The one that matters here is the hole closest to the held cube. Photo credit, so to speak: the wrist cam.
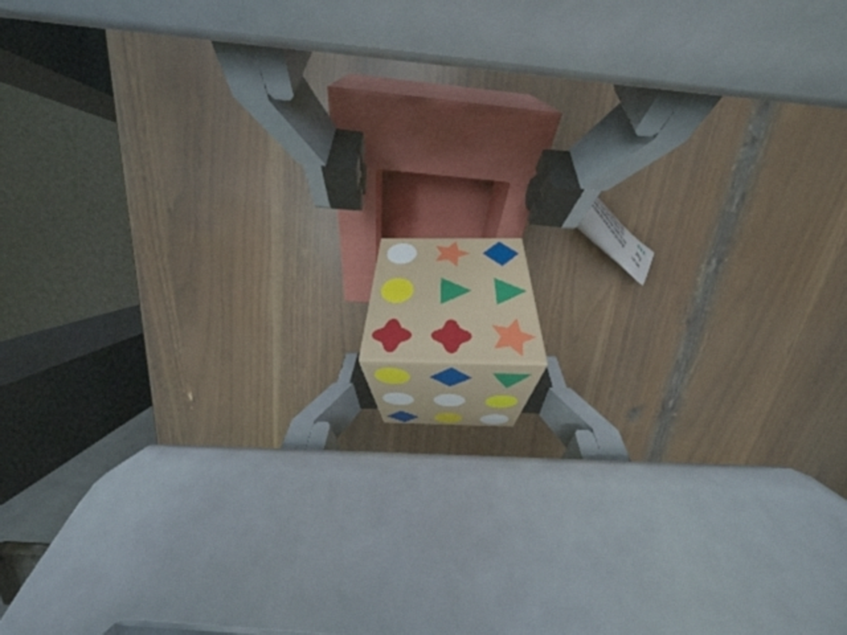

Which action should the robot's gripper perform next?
Tilt the held cube's rear end 4.2° right and 11.8° towards the camera, pivoting on its leading end. Turn it 7.5° clockwise, as seen from its rear end. Move the held cube 4 mm left and 14 mm towards the camera. Then push it straight in.
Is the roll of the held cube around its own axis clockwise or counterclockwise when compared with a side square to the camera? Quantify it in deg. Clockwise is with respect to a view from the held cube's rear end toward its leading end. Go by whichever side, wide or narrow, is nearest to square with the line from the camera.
Clockwise, 1.4°
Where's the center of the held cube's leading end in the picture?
[449, 284]
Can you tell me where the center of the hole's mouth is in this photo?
[436, 237]
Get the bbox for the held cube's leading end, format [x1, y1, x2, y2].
[380, 236, 522, 320]
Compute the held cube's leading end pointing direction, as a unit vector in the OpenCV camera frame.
[0.05, -0.80, 0.59]
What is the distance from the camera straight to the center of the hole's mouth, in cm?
16.2 cm
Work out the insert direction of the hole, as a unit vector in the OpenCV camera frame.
[0.00, -0.66, 0.75]
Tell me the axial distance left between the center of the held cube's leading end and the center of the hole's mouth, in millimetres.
20 mm
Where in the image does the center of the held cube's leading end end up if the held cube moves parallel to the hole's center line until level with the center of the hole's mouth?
[446, 261]
